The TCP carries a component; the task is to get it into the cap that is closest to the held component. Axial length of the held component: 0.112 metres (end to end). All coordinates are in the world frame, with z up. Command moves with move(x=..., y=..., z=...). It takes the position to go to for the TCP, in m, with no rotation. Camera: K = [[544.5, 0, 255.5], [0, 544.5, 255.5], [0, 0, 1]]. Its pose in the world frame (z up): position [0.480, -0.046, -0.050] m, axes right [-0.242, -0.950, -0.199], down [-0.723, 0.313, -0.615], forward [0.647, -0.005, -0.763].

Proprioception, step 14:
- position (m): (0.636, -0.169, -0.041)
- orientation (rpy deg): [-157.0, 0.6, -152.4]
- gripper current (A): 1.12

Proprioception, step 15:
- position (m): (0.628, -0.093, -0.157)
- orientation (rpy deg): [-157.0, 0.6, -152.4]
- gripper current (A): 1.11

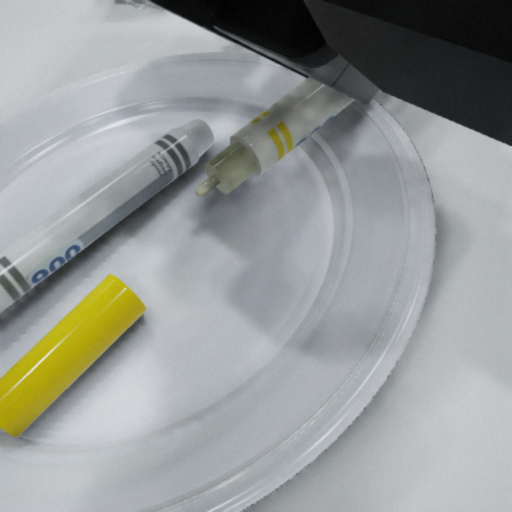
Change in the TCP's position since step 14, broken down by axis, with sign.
(-0.008, 0.076, -0.116)
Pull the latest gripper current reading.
1.11 A
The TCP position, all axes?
(0.628, -0.093, -0.157)
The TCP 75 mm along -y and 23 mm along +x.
move(x=0.651, y=-0.168, z=-0.157)
